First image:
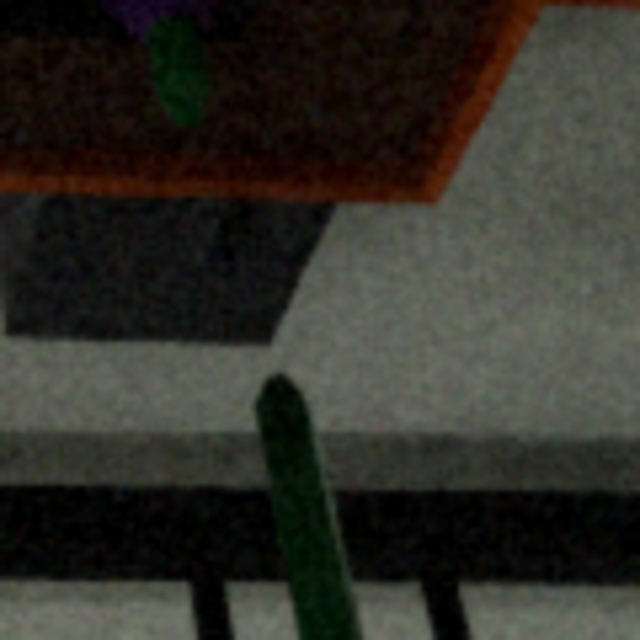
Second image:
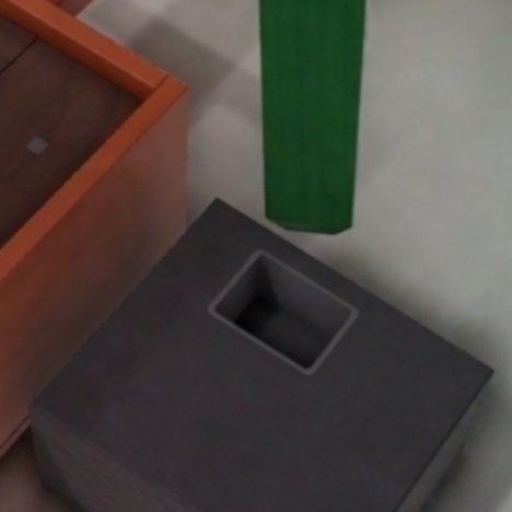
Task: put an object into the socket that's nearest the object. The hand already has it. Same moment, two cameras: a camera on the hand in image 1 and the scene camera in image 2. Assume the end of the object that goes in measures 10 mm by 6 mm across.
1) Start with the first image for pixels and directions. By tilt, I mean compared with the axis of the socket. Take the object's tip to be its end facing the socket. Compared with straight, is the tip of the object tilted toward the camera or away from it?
The tip is tilted 4° away from the camera.

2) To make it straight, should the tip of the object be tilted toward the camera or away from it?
The tip should be tilted 4° toward the camera.

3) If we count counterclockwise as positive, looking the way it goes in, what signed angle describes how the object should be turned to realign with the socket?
-28°

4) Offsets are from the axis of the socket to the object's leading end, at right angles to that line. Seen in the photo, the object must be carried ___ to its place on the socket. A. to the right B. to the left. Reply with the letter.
A

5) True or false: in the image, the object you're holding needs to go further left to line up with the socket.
False

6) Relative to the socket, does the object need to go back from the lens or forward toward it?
Forward toward the lens, 1.9 mm.
